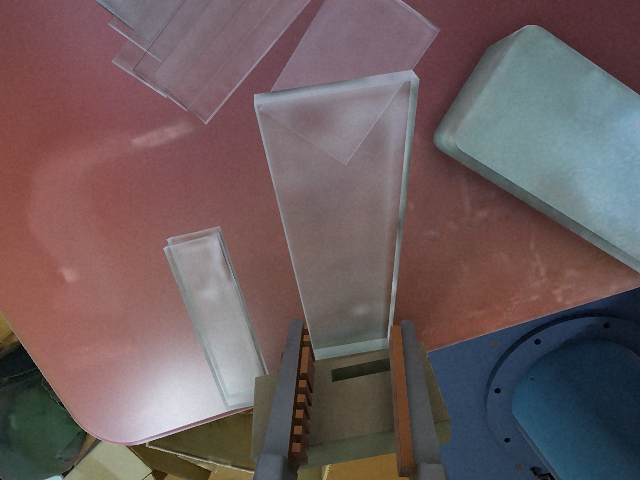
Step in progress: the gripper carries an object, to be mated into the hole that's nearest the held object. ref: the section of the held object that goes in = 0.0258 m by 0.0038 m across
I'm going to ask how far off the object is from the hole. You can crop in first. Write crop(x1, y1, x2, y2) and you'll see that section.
crop(150, 160, 470, 480)
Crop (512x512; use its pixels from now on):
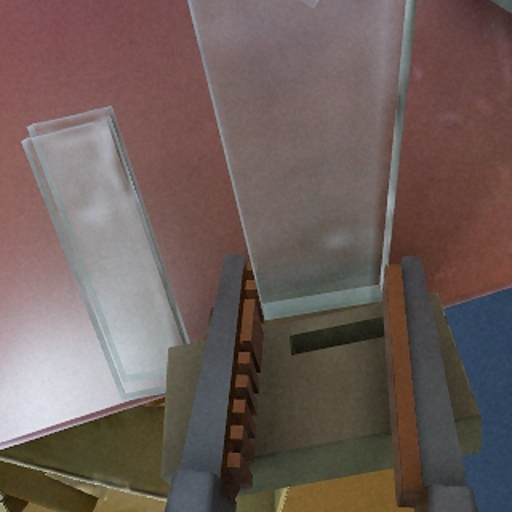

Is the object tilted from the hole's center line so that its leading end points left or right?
left

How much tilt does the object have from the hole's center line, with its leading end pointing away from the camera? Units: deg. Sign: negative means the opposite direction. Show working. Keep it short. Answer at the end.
Leading end at (323,302)
50 mm back along its center line: (311,150)
If it were straight, that would be at (265,135)
The difference has a component of 25.3 px toward the camera
At about 4.42 px/mm, that's 25.3 / 4.42 = 5.7 mm
Its rear end leans asin(5.7 / 50) = 7° that way, so its leading end points away from the camera
So: 7

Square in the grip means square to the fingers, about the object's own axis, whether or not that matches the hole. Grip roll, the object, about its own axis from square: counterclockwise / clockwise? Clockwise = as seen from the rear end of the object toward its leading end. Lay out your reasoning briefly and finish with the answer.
Across its leading end, its midline runs from (263,311) to (382,292)
Square in the fingers, that would run from (263,301) to (383,303)
So it's rolled about 11° counterclockwise
So: counterclockwise

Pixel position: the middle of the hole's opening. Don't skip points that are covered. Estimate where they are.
(346,334)

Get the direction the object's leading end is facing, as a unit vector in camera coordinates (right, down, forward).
[0.10, 0.68, 0.73]

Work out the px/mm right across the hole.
4.3

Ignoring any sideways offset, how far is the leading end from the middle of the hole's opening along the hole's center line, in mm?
15.2 mm

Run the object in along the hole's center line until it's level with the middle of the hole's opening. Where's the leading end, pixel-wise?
(334,336)

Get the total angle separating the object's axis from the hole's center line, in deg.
9°
